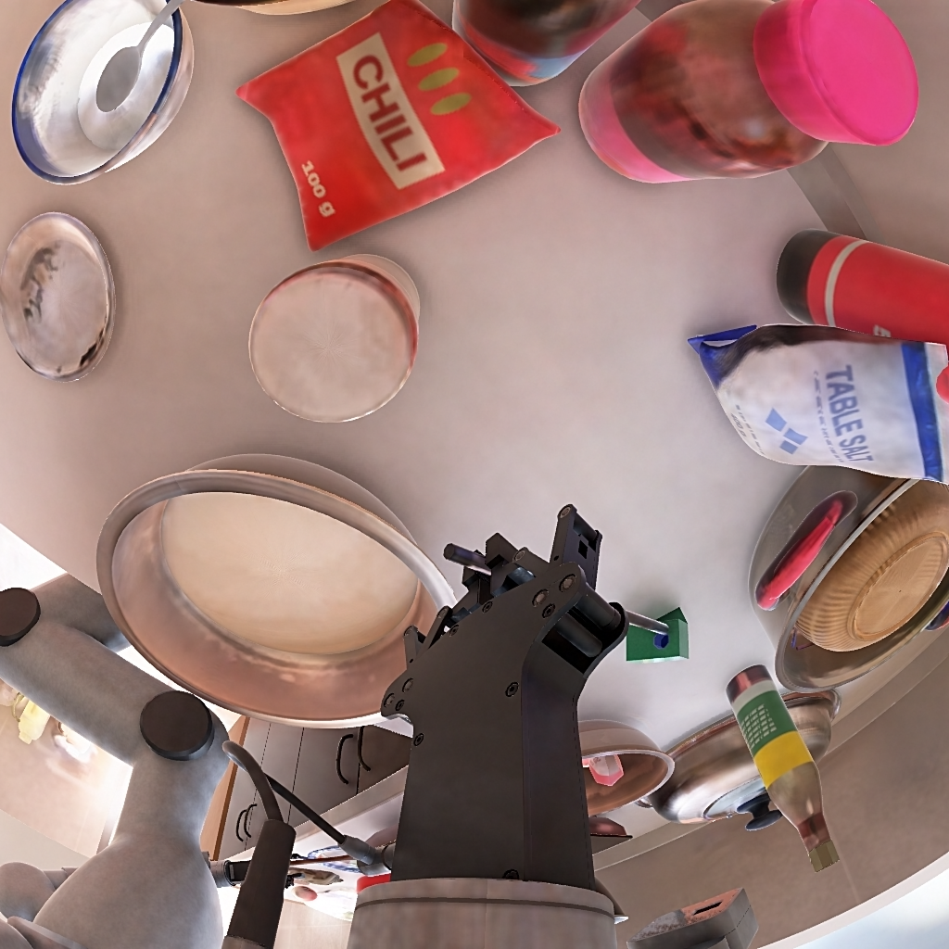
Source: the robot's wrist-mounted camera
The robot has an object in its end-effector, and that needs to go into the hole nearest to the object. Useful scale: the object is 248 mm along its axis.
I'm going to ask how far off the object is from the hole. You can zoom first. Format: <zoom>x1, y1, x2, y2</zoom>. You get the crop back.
<zoom>610, 580, 710, 680</zoom>
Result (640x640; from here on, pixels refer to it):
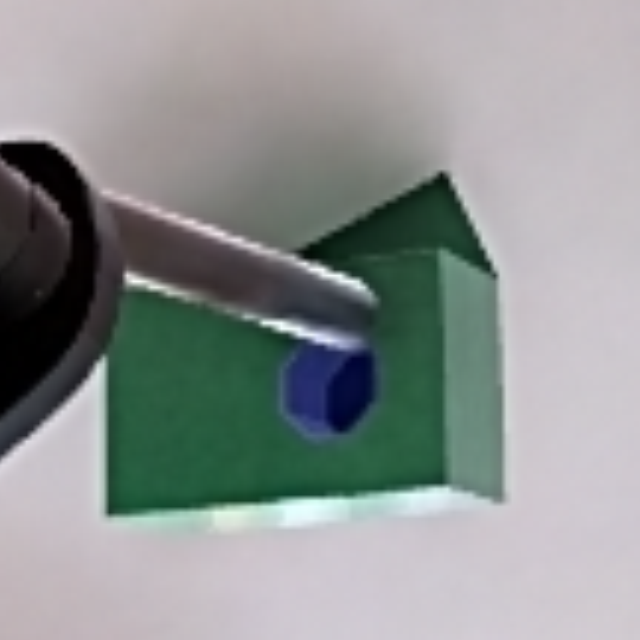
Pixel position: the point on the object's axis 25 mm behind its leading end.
(283, 292)
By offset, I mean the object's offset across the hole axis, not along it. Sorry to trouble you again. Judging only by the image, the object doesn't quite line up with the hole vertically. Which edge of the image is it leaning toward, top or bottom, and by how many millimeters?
Top, 8.8 mm
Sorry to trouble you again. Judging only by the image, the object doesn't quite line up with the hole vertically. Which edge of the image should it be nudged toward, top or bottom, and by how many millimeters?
Bottom, 8.8 mm
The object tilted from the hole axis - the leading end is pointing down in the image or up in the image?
Up
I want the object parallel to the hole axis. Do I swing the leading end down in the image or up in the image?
Down
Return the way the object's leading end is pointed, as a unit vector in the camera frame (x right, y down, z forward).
[0.64, 0.37, 0.67]
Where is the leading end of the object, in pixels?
(350, 314)
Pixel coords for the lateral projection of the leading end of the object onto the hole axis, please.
(329, 383)
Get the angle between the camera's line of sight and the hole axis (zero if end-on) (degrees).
20
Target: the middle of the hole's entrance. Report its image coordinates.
(330, 383)
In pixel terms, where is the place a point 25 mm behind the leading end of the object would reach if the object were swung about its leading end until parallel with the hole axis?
(285, 286)
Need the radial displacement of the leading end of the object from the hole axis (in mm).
8.8
